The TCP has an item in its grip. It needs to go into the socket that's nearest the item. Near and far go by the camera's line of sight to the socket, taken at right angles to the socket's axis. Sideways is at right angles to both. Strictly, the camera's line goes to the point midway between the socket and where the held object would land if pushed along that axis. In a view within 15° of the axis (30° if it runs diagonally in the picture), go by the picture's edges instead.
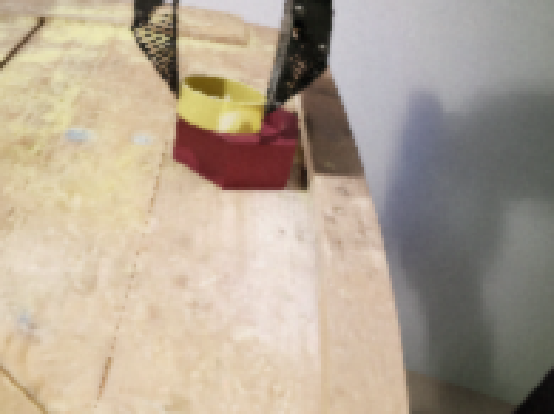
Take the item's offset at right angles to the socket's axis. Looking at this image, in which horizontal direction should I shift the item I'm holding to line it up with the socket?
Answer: To the right.

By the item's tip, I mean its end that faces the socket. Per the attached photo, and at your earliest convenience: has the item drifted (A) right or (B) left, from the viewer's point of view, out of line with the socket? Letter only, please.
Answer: B

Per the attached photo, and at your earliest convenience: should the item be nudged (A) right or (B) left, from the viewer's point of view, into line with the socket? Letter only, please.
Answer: A

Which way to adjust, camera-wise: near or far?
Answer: Far.

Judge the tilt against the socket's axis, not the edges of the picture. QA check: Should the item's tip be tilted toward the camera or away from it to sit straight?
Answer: The tip should be tilted 4° away from the camera.

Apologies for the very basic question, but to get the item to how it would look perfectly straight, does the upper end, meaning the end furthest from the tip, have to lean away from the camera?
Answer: No
